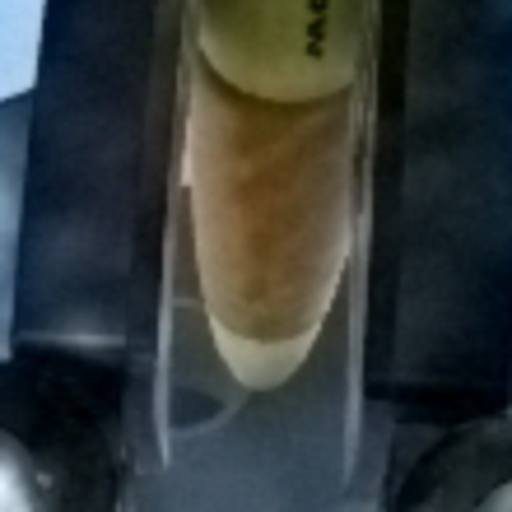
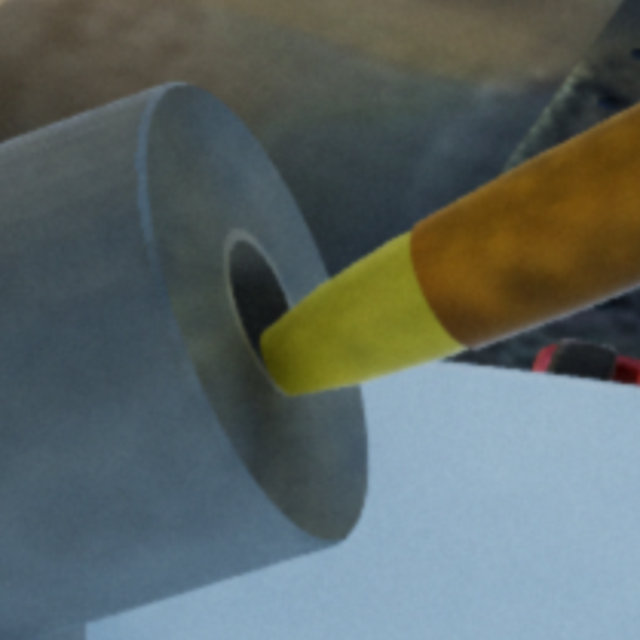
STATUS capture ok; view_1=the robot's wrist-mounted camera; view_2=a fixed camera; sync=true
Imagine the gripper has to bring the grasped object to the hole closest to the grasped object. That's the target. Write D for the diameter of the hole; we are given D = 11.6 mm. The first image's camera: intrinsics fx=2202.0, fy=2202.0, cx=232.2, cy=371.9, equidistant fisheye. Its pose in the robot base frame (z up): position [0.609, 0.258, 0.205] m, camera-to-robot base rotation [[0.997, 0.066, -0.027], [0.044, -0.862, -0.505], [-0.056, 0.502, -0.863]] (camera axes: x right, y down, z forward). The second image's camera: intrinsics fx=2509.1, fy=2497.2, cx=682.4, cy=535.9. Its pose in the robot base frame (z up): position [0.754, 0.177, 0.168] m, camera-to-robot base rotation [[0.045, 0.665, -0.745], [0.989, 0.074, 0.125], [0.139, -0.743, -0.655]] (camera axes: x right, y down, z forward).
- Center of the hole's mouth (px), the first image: (172, 366)
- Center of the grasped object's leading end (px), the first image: (261, 362)
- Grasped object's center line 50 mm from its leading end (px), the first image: (285, 26)
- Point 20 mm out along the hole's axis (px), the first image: (169, 223)
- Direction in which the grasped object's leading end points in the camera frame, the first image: [-0.02, 0.40, 0.92]
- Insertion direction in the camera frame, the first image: [-0.01, 0.52, 0.86]
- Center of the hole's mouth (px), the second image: (265, 313)
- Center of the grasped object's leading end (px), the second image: (275, 366)
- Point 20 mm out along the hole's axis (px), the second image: (508, 230)
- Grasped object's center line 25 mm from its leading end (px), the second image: (569, 229)
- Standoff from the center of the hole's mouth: 1 mm
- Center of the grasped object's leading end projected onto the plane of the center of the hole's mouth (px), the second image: (258, 371)
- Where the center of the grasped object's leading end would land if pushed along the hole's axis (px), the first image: (260, 371)

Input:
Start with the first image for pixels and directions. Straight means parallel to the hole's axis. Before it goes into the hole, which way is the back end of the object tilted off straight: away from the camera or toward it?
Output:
The back end is tilted 8° toward the camera.

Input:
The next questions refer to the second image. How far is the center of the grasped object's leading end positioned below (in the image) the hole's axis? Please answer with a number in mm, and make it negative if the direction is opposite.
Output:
+4

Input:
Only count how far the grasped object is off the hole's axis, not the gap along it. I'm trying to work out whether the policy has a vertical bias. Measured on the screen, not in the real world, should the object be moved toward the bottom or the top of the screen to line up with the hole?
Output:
Top
